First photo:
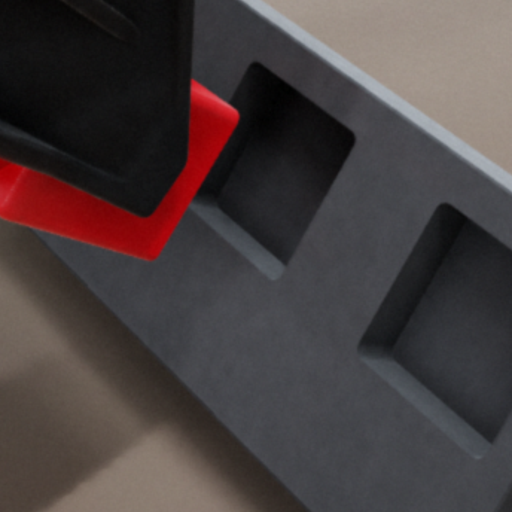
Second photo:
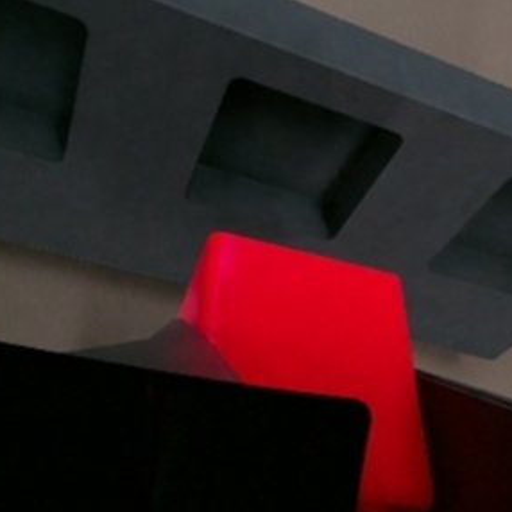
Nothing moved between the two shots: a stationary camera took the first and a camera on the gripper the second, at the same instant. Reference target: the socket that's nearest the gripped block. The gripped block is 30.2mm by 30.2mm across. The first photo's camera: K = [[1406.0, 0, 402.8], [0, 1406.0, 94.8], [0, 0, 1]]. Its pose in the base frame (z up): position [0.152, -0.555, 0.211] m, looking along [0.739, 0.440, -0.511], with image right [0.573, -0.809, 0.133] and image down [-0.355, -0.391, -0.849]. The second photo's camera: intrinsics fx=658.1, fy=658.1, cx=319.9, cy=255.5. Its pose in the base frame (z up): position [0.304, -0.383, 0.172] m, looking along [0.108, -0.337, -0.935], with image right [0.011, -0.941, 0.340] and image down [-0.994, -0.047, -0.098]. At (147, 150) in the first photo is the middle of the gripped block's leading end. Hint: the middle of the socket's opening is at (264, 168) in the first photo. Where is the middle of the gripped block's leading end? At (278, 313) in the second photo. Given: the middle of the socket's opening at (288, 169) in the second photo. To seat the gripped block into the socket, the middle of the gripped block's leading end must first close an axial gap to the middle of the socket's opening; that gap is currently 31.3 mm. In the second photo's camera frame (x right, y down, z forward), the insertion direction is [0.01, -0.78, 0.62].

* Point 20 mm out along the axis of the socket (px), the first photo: (194, 151)
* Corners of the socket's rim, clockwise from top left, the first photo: (253, 57), (359, 136), (276, 284), (177, 197)
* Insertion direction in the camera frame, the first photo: [0.56, 0.19, 0.80]
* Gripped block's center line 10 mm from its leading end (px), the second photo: (278, 365)
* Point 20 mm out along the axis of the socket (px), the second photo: (284, 252)
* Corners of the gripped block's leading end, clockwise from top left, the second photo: (211, 227), (404, 275), (329, 379), (165, 348)
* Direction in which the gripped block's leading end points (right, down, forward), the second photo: [-0.04, -0.72, 0.69]
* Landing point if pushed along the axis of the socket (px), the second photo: (286, 176)
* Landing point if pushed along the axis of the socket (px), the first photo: (260, 176)
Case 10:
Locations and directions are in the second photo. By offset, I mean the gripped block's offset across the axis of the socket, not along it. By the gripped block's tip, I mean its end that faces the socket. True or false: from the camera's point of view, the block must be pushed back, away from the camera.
False
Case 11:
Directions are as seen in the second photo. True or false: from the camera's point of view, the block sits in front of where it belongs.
False
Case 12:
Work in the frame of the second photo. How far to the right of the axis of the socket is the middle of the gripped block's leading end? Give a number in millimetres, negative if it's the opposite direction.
-0.3
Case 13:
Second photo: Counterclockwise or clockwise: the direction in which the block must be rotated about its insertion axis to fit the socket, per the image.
clockwise
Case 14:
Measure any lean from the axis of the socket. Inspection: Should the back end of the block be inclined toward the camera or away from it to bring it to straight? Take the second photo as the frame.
The back end should be inclined 6° away from the camera.
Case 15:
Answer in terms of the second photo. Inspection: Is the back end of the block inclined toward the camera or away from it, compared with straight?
The back end is inclined 6° toward the camera.
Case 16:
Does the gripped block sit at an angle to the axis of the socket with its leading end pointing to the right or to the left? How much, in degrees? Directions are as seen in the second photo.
2° left
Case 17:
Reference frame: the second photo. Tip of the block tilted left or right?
Left
